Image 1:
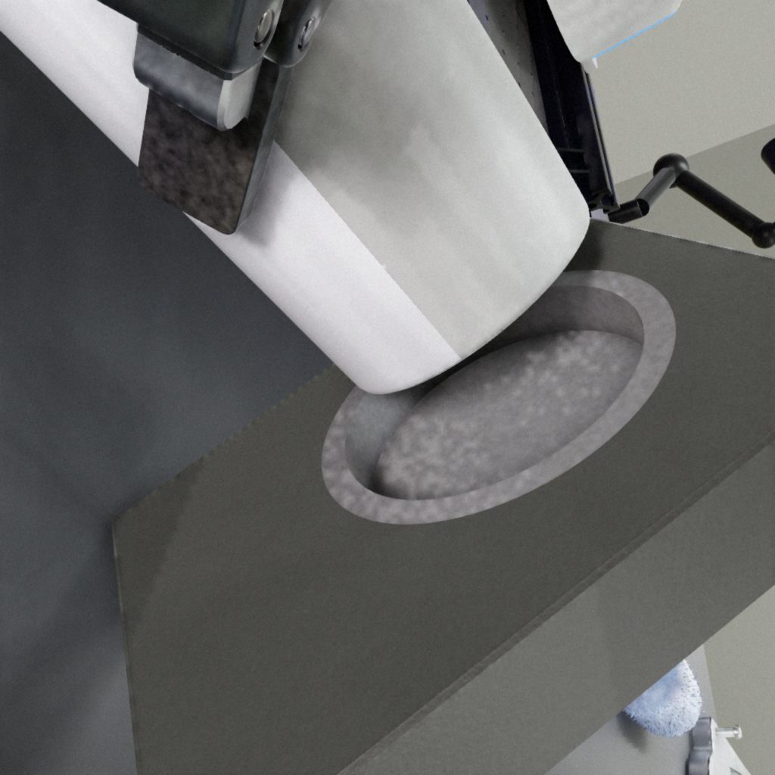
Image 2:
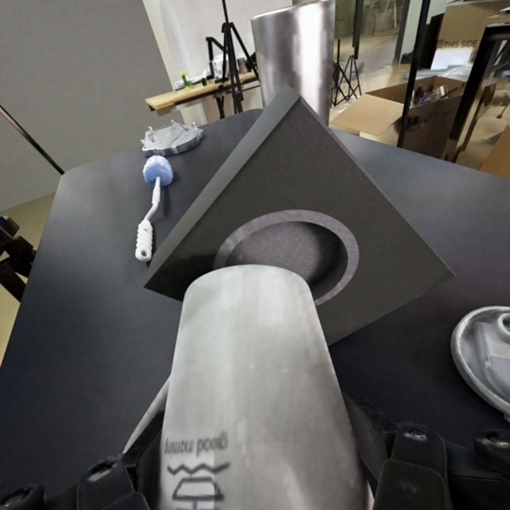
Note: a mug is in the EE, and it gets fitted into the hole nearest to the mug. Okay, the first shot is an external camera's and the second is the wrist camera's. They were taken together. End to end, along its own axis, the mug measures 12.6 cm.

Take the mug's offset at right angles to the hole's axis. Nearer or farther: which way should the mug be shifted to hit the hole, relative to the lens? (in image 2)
Nearer
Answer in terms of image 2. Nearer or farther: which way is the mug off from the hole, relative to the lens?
Farther
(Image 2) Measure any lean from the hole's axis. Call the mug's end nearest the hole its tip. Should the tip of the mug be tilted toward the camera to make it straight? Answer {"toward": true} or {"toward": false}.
{"toward": false}
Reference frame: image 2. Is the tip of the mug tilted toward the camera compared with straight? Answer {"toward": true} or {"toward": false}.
{"toward": true}
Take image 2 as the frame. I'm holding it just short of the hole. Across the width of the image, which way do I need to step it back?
To the right.
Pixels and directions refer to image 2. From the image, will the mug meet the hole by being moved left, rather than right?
No
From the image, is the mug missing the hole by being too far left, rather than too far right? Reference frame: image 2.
Yes
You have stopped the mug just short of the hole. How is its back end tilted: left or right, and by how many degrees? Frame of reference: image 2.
Left, 2°
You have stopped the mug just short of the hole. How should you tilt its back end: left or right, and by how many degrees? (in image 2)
Right, 2°
